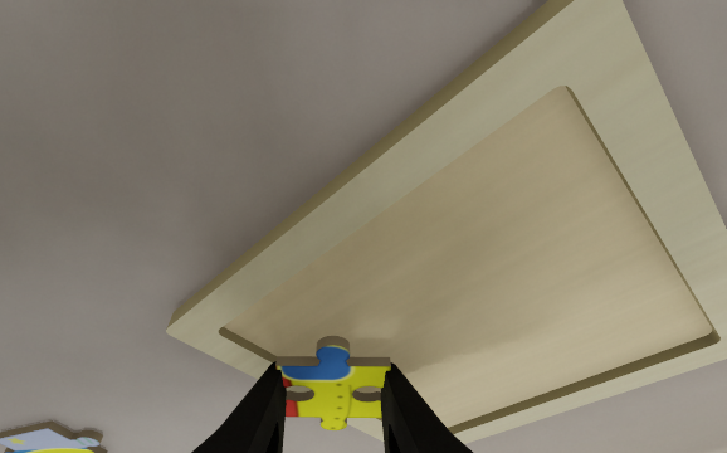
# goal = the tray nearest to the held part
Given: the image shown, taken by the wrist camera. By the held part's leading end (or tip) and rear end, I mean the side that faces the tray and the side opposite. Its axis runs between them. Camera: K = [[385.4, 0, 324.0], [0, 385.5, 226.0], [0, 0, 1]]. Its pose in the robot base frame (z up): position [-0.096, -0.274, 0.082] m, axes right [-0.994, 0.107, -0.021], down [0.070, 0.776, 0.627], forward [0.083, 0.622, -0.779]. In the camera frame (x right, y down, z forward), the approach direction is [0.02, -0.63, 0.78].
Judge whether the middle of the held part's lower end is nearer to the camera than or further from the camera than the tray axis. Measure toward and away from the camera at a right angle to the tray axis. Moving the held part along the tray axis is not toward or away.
further
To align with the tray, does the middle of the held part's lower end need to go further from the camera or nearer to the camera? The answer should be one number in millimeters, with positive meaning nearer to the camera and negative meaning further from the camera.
15.2
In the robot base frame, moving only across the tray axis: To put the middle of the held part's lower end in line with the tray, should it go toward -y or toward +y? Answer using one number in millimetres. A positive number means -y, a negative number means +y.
18.1
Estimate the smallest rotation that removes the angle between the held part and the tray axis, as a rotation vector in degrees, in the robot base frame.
[1, 0, 0]
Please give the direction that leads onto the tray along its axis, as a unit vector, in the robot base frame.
[0.00, 0.00, -1.00]
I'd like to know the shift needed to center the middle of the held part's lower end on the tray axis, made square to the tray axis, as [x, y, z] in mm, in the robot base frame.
[-34.5, -18.1, 0.0]
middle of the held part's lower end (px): (333, 384)
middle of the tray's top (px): (463, 328)
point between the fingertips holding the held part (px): (333, 379)
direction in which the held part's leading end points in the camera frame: [0.02, -0.64, 0.76]
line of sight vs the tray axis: 55 degrees
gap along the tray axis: 3.8 mm
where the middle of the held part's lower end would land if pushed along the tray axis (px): (333, 372)
